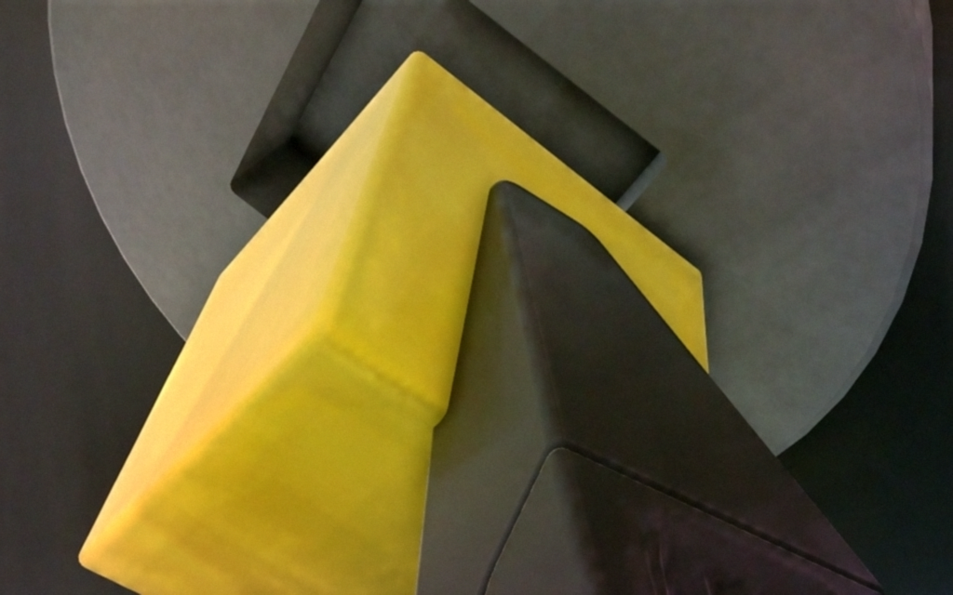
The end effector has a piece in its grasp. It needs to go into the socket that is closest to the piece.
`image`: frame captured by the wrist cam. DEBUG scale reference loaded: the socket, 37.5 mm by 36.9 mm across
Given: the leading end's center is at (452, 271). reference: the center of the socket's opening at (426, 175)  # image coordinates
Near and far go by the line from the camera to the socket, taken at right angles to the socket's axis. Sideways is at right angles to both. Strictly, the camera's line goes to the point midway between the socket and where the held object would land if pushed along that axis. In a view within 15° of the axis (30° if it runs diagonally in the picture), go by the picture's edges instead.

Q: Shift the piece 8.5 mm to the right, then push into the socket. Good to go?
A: Not yet. That move goes the wrong way. Tilt the piece's tail end 16° to the left, pivoting on its leading end. Roll it 9° anticlockwise, as seen from its tail end. Shift the piece 8.5 mm to the left. Then guide it straight in.
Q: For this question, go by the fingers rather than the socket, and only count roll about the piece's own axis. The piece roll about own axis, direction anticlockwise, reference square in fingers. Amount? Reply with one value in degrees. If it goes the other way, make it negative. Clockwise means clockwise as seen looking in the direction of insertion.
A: 1
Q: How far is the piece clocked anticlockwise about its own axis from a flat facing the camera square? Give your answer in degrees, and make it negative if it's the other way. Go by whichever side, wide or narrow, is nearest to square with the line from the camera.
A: -28
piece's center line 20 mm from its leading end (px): (418, 423)
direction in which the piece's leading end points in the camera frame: [0.12, -0.66, 0.74]
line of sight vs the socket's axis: 35°
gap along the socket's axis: 8.9 mm
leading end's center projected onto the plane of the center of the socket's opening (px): (484, 230)
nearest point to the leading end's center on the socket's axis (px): (389, 212)
